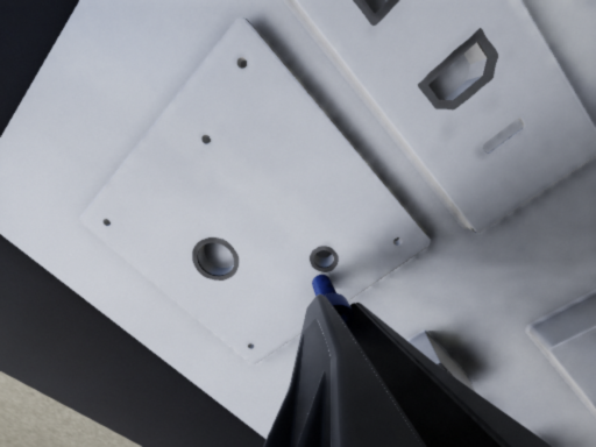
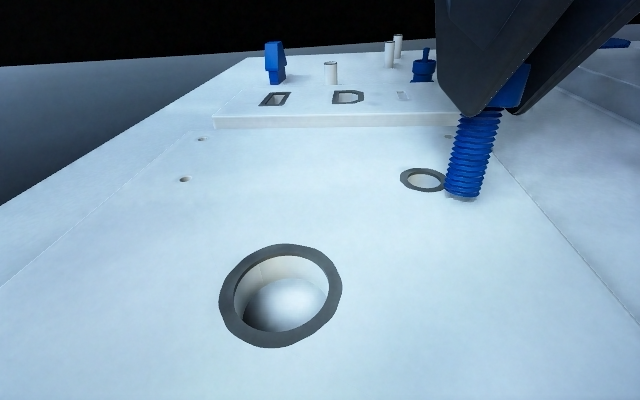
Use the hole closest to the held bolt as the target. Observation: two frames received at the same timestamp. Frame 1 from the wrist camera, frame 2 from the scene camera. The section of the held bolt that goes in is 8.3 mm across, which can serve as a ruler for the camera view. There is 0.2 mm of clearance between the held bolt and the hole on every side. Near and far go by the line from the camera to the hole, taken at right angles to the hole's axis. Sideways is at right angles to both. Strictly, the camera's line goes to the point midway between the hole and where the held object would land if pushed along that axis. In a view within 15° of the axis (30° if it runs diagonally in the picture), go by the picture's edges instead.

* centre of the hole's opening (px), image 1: (323, 259)
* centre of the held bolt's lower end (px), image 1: (320, 282)
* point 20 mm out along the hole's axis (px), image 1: (324, 284)
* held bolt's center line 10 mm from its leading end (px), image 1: (325, 293)
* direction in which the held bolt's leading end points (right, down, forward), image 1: [-0.12, -0.27, 0.96]
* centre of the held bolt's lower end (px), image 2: (460, 190)
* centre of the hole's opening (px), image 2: (423, 179)
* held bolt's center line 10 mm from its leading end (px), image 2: (471, 150)
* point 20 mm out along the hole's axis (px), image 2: (437, 105)
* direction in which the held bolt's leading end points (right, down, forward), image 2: [-0.04, 0.91, 0.41]
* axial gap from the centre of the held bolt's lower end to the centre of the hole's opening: 2 mm
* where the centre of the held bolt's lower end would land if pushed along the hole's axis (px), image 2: (459, 196)
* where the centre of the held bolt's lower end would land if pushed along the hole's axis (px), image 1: (320, 279)
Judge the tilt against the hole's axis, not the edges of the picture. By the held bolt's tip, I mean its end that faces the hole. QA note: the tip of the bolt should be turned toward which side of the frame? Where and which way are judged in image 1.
Right
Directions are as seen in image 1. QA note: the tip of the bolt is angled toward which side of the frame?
Left
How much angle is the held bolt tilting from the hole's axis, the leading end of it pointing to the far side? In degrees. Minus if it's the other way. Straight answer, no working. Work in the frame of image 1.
4
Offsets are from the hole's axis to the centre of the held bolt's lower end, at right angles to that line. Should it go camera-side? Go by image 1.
Yes.
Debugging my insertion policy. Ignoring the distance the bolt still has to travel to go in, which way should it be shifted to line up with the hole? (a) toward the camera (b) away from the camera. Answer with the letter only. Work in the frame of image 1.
a
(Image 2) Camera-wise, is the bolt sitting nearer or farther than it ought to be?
nearer
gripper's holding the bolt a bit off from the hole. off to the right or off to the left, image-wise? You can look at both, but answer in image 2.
to the right
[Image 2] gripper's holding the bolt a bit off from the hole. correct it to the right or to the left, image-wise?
to the left
